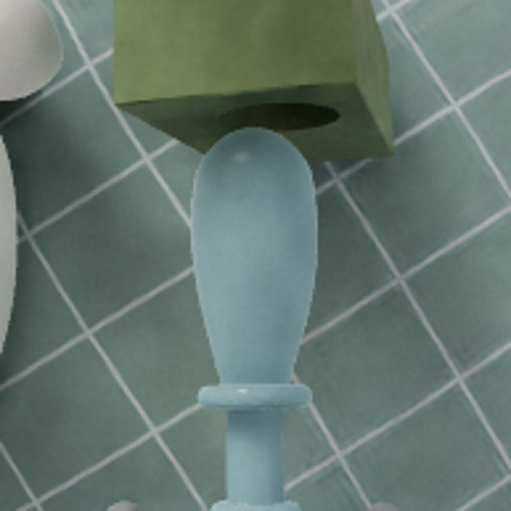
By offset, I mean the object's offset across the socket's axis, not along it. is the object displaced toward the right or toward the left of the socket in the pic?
toward the left
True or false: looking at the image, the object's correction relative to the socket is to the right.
True
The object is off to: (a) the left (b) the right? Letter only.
a
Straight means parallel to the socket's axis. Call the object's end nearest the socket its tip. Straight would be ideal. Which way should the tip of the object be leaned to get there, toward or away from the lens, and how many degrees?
Toward the lens, 7°
